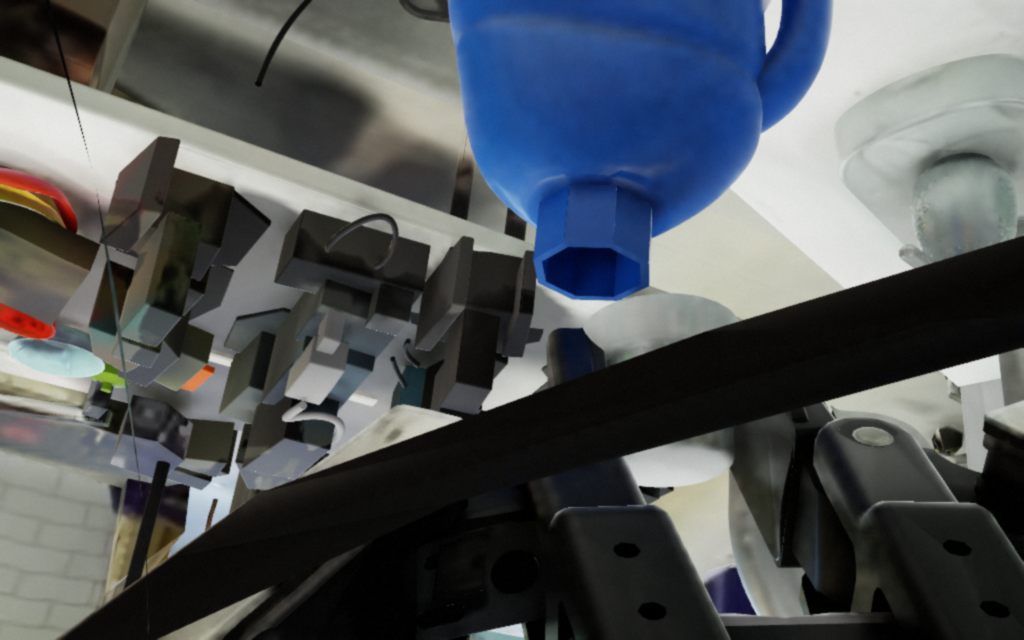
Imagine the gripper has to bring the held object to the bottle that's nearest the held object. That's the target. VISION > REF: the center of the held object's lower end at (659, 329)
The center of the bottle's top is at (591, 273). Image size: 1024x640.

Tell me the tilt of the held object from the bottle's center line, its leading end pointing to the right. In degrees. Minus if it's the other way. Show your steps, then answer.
Leading end at (659, 329)
20 mm back along its center line: (670, 446)
If it were straight, that would be at (655, 446)
The difference has a component of 15.0 px to the right
At about 6.66 px/mm, that's 15.0 / 6.66 = 2.3 mm
Its rear end leans asin(2.3 / 20) = 7° that way, so its leading end points to the left
So: -7

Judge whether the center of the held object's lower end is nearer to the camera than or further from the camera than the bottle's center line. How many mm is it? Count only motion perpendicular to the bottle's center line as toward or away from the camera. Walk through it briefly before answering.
Leading end at (659, 329), bottle at (591, 273)
Gap along the axis ≈ 8.7 mm
Pushed straight on, it lands at (661, 282)
Its miss has a component of 5.1 px further from the camera
Scale that way ≈ 3.06 px/mm
Offset = 5.1 / 3.06 = 1.7 mm
So: Further, 1.7 mm
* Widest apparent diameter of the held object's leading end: 157 px
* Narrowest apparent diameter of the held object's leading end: 72 px
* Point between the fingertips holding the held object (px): (655, 376)
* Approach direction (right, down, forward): [0.10, -0.88, 0.46]
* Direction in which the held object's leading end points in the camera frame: [-0.01, -0.88, 0.47]
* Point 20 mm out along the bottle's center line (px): (583, 384)
